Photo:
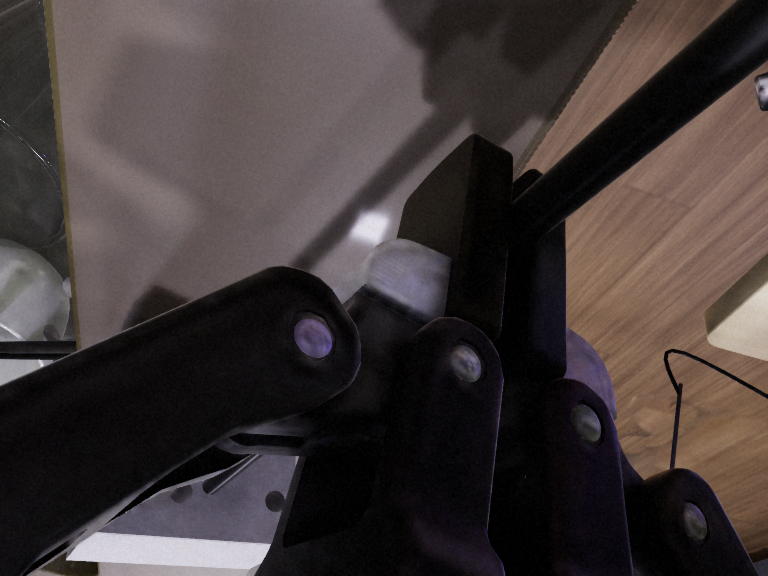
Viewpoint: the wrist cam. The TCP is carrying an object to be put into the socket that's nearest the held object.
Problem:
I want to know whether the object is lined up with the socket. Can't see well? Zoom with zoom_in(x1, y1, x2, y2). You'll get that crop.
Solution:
zoom_in(150, 410, 280, 540)
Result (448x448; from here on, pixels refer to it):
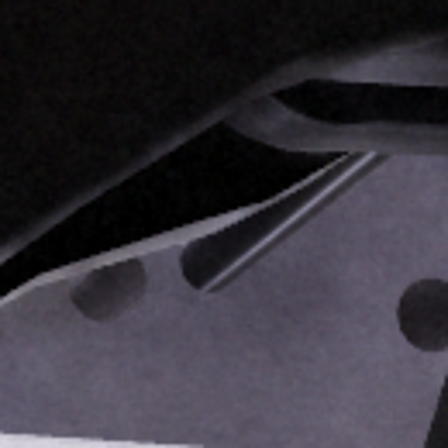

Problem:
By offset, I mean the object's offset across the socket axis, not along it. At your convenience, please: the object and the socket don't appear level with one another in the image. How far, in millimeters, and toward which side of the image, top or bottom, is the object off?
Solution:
Toward the top, 0.9 mm

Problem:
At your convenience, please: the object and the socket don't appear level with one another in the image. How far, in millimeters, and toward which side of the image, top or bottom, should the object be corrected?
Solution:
Toward the bottom, 0.9 mm

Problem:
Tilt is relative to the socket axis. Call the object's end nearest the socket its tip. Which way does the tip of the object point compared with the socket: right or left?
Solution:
Left

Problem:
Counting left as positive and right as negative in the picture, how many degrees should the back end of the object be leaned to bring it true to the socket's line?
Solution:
4°

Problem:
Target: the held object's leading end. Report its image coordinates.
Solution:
(204, 266)

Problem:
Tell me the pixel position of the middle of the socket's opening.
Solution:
(108, 283)

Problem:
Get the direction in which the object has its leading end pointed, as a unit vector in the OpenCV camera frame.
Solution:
[-0.55, 0.52, 0.66]

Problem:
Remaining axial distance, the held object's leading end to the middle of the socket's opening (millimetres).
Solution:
4.6 mm

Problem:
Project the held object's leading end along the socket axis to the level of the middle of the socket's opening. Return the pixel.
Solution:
(186, 282)
